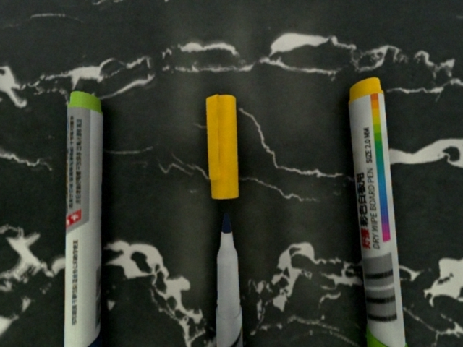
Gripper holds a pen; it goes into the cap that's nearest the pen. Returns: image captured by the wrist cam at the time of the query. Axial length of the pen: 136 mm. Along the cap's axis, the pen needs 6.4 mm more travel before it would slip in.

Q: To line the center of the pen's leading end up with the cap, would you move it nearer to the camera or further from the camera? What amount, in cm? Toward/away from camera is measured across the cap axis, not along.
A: Can't tell exactly from this view: somewhere between 0.6 cm nearer and 0.9 cm further. A closer look or another angle would help.
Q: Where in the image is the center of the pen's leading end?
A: (226, 213)
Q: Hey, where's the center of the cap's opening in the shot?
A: (225, 197)
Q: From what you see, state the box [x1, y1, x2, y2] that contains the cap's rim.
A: [213, 195, 236, 198]
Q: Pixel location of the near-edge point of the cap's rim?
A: (225, 198)
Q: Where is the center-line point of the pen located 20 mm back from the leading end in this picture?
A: (227, 264)
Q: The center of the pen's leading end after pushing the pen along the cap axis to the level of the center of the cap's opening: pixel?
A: (225, 197)
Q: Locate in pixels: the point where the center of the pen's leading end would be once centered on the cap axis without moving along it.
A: (225, 212)
